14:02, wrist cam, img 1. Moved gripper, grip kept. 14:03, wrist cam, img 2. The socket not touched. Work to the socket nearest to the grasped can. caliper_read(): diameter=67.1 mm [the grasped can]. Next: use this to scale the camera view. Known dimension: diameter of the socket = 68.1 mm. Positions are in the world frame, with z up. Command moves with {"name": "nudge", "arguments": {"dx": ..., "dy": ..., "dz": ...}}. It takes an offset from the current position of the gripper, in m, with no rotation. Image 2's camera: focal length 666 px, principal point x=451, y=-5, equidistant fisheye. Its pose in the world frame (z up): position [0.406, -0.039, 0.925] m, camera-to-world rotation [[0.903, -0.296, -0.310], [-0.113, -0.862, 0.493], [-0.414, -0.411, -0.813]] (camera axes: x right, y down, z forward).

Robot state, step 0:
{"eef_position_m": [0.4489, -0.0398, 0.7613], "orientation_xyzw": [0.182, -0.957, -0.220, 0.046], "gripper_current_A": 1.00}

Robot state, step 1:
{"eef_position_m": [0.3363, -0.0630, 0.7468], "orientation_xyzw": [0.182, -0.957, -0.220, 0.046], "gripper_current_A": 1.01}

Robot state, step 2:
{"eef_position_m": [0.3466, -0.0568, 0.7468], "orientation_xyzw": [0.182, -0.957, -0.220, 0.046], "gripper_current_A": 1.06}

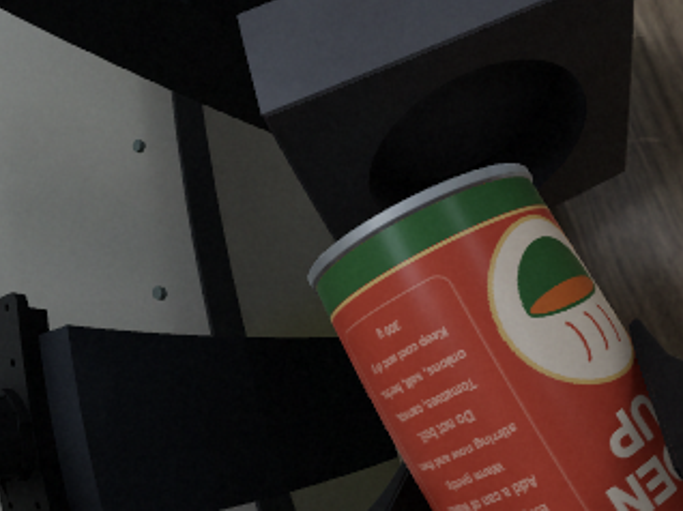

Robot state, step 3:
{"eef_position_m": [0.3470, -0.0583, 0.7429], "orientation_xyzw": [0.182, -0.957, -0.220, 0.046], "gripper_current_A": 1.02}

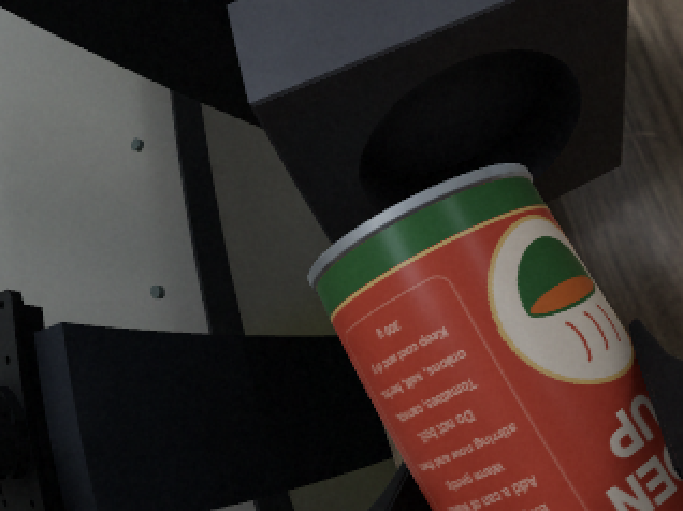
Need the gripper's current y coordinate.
-0.0583 m
